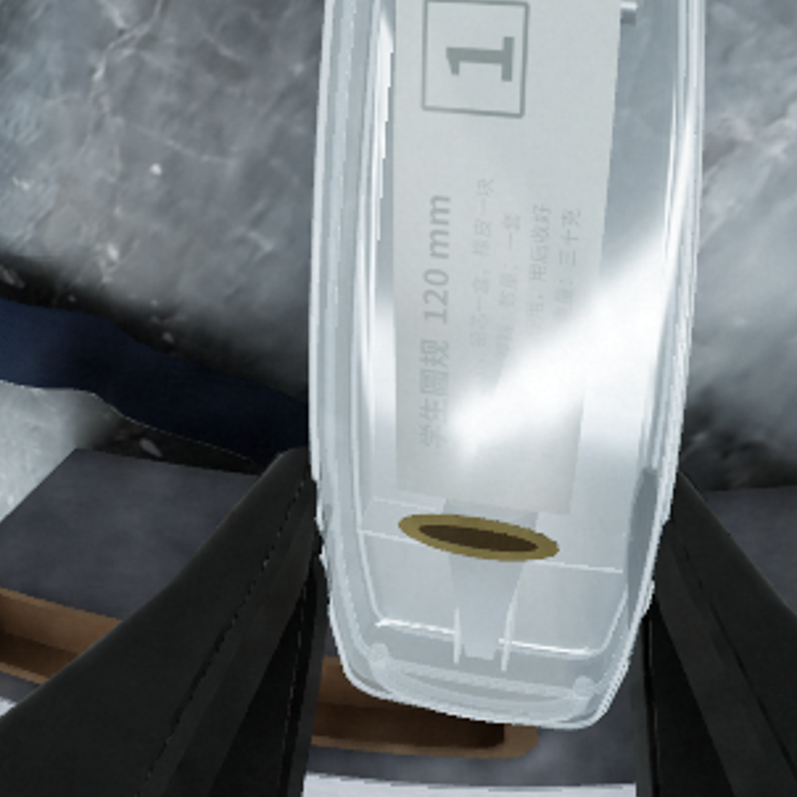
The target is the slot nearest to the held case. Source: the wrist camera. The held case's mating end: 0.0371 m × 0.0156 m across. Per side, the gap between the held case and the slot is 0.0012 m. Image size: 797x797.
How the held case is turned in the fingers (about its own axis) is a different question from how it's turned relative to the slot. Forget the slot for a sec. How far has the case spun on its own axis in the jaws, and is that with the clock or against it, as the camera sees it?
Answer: 10 degrees with the clock
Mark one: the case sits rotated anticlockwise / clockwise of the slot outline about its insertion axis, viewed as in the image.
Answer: clockwise
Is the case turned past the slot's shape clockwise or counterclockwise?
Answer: clockwise
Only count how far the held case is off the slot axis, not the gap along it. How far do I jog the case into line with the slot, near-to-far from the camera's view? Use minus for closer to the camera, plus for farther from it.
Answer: +1.7 mm
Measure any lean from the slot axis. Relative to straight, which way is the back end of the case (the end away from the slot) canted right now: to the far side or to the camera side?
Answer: Camera side
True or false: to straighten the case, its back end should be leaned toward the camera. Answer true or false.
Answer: false
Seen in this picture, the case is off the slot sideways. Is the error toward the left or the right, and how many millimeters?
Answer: Toward the right, 14.2 mm
